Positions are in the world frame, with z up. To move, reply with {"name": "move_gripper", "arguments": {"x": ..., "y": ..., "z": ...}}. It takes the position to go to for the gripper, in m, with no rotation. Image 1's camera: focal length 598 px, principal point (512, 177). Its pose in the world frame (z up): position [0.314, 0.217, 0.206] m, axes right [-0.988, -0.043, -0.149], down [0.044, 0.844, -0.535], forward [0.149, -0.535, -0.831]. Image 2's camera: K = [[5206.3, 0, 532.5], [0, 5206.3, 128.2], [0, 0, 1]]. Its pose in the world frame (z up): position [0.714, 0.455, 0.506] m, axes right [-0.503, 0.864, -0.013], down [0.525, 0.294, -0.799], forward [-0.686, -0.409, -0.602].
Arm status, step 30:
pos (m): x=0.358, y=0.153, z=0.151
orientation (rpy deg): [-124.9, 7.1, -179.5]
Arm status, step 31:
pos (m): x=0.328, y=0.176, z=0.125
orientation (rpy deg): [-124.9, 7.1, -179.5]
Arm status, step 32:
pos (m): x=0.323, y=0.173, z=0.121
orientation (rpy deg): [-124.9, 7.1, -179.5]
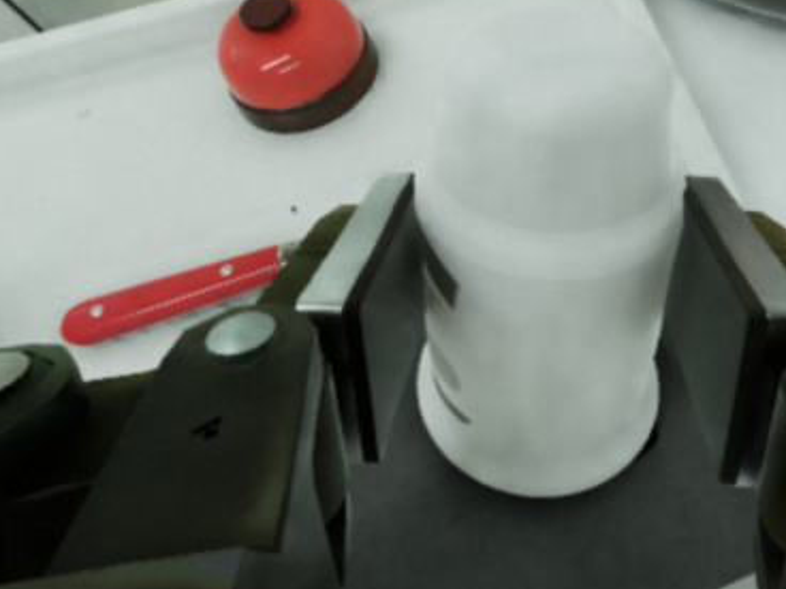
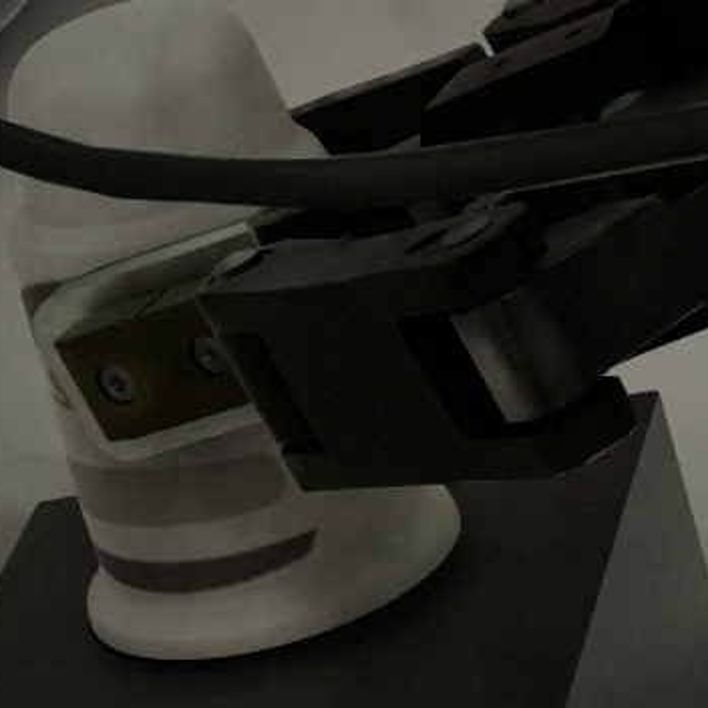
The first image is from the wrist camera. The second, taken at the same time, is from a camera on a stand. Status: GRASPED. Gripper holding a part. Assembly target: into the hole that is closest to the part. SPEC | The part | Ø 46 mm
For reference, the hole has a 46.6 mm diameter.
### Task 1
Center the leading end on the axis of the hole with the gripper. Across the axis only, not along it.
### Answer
{"name": "move_gripper", "arguments": {"x": 0.319, "y": 0.169, "z": 0.119}}
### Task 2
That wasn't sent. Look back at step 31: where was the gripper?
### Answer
x=0.328, y=0.176, z=0.125
